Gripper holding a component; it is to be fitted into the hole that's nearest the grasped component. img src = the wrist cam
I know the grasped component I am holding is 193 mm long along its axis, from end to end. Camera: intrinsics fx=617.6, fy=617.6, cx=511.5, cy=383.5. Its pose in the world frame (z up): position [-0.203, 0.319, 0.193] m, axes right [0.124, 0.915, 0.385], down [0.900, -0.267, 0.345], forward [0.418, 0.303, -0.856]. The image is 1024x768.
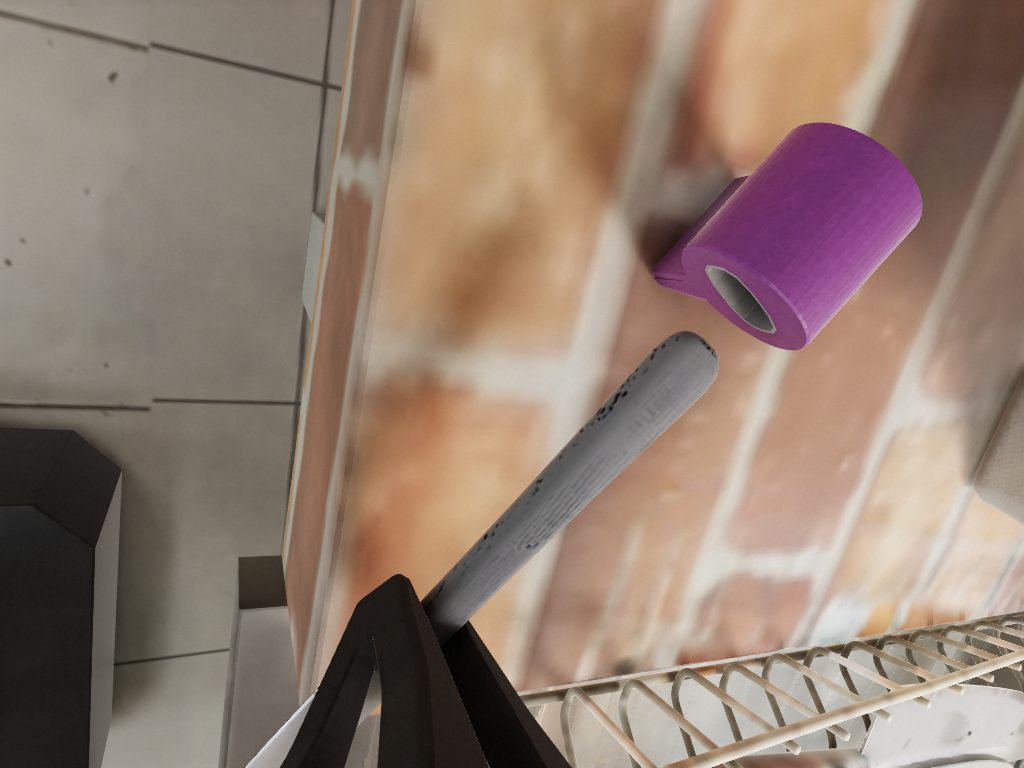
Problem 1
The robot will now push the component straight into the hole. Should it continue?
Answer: Not yet. Swing the component's rear end 2° to the right and 7° toward the viewer, pivoting on its leading end. Then guide it straight in.

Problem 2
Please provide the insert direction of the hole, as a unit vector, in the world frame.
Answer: [-0.58, 0.81, 0.00]

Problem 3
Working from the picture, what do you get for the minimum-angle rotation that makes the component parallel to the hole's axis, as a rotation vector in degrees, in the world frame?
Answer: [-5, -4, -3]

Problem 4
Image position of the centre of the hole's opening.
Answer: (740, 300)

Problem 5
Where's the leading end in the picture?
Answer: (706, 343)

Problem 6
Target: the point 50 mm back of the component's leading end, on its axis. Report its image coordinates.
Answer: (541, 511)

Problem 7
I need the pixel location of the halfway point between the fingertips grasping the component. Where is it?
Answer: (409, 602)

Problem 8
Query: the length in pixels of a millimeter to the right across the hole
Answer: 4.9

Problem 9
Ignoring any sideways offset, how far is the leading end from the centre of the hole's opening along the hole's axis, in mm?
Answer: 11 mm

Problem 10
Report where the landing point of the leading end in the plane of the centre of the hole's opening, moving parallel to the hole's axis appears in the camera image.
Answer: (743, 302)

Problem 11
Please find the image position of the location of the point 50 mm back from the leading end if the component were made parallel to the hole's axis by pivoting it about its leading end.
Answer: (544, 521)
